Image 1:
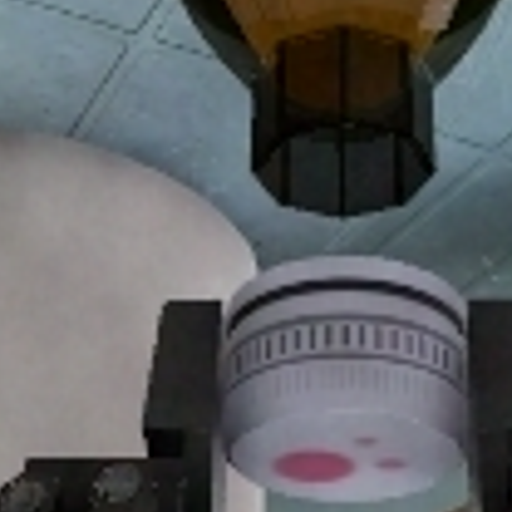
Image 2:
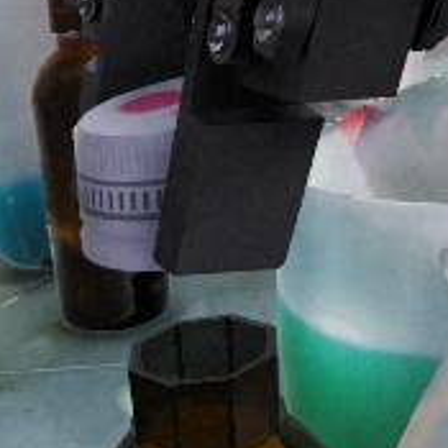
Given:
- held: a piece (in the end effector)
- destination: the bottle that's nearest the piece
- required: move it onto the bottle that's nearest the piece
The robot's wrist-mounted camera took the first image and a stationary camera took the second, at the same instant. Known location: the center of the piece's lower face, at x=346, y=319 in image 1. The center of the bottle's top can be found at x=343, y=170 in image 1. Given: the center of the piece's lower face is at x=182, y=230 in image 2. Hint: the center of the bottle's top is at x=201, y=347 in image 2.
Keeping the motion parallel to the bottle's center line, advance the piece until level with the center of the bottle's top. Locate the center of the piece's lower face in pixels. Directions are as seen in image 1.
x=344, y=177

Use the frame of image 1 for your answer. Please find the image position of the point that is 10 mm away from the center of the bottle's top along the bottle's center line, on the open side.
x=343, y=237

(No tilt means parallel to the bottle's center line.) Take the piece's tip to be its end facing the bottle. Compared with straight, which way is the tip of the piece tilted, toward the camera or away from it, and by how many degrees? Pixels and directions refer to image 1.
Away from the camera, 2°

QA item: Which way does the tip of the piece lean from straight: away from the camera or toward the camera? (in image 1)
The tip leans 2° away from the camera.

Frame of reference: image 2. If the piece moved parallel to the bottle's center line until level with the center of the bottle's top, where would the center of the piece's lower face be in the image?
x=192, y=351

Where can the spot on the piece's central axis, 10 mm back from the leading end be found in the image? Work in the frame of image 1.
x=345, y=393

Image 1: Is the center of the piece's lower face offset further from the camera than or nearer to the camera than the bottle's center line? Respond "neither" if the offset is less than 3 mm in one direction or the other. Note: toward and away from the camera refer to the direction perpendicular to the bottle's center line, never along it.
neither

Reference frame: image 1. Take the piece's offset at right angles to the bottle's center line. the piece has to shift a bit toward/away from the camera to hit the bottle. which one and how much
toward, 1.7 mm

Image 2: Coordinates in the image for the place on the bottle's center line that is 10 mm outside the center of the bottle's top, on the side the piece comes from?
x=197, y=291

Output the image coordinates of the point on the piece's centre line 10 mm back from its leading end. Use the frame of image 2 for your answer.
x=180, y=163

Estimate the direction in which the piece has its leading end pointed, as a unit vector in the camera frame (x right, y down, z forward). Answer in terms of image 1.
[0.01, -0.90, 0.43]

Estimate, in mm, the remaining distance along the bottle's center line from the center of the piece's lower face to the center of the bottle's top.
20.5 mm
